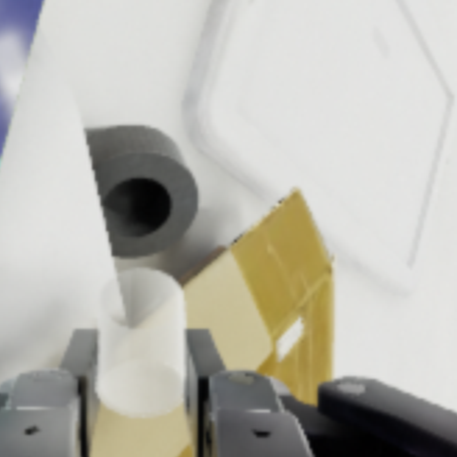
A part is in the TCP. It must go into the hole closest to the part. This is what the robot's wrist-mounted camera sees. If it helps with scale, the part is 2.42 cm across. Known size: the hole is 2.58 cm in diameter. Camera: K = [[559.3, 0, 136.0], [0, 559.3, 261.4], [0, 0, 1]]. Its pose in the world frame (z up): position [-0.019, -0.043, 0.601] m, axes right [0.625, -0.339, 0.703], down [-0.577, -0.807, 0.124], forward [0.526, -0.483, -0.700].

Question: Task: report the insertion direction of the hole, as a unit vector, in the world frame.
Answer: [0.66, 0.19, -0.73]
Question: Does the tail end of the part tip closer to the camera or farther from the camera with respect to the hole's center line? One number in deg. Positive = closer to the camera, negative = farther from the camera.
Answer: 2.8
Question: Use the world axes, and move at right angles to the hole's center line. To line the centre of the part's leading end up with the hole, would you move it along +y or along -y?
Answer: -y
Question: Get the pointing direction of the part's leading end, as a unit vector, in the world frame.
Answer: [0.77, 0.12, -0.62]
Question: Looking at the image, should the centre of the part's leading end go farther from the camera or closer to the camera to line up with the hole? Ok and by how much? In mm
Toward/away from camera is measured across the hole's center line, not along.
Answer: 5.8 mm farther
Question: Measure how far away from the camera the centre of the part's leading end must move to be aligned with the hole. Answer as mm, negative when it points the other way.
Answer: 5.8
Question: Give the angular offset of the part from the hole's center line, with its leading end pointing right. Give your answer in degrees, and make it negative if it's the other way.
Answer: 9.2
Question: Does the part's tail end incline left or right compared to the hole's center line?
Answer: left
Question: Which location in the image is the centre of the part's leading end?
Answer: (141, 300)
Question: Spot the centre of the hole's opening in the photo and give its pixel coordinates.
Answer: (136, 208)
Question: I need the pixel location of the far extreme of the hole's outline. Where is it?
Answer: (144, 236)
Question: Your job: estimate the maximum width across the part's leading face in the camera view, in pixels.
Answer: 85
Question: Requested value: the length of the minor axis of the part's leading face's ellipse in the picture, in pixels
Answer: 63
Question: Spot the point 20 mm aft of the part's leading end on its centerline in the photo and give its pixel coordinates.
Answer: (141, 353)
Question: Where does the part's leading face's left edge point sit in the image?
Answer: (100, 307)
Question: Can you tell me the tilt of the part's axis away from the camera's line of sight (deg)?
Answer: 42.4
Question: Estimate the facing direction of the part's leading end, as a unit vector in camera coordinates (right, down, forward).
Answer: [0.00, -0.62, 0.78]
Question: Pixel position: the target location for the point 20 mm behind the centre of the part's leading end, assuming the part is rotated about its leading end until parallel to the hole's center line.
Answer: (154, 353)
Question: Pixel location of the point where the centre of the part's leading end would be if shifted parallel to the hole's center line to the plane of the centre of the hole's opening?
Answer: (116, 200)
